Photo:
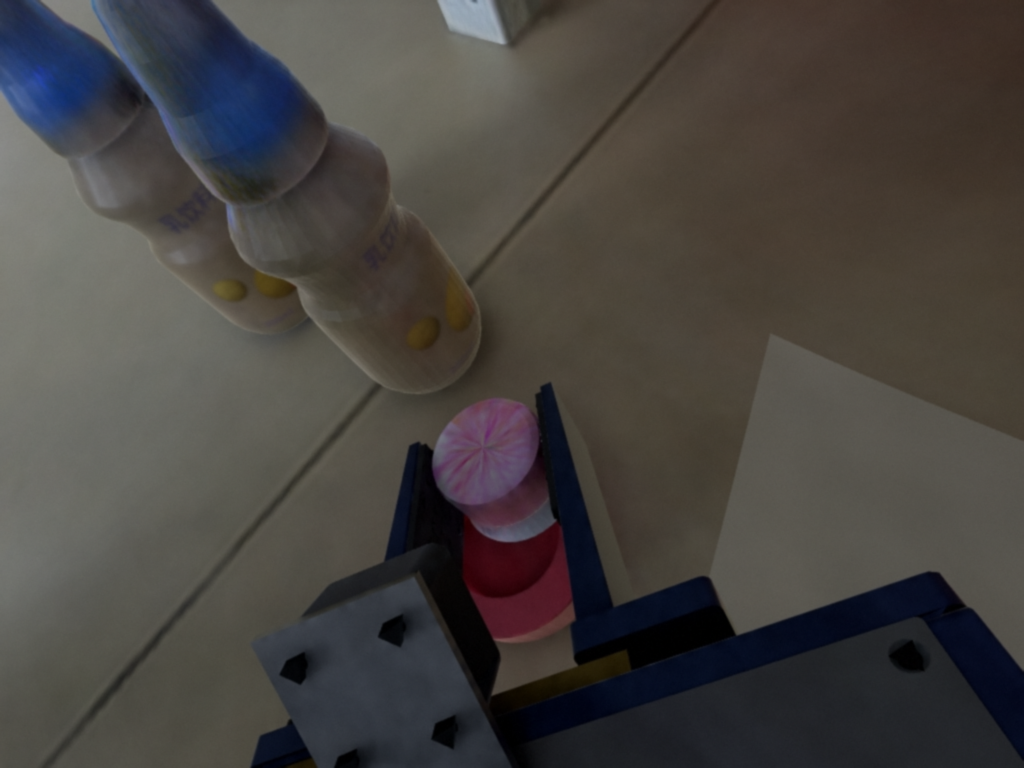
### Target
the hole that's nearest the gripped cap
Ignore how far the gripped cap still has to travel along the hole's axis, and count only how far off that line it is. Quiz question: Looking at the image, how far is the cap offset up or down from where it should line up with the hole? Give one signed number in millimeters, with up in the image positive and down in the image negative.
+11.6 mm
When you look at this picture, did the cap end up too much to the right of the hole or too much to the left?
right
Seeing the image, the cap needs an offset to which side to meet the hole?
The left
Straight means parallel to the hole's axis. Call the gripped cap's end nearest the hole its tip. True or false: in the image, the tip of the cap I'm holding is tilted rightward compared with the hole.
True
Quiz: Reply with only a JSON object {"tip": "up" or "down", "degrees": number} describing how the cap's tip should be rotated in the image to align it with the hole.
{"tip": "up", "degrees": 8}
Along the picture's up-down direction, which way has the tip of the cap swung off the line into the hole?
Downward
